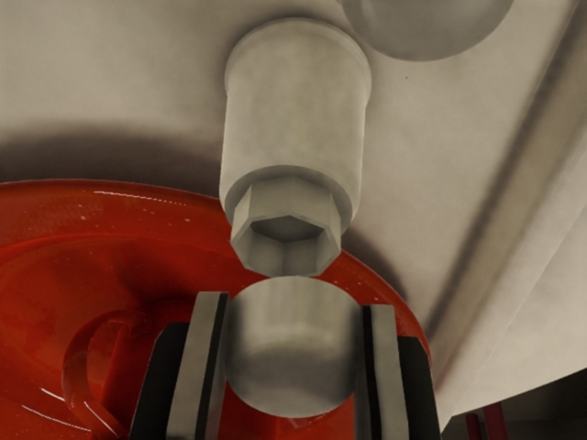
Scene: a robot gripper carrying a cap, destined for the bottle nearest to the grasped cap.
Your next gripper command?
Tilt the cap's rear end 9° farther from the camera, pivoting on its leading end. Move the cap 3 mm left and 6 mm closer to the camera. Then slide it straight on.
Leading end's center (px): (294, 326)
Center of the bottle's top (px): (285, 248)
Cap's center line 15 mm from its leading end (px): (292, 381)
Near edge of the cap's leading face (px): (298, 276)
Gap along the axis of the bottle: 18 mm
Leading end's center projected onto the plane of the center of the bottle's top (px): (298, 265)
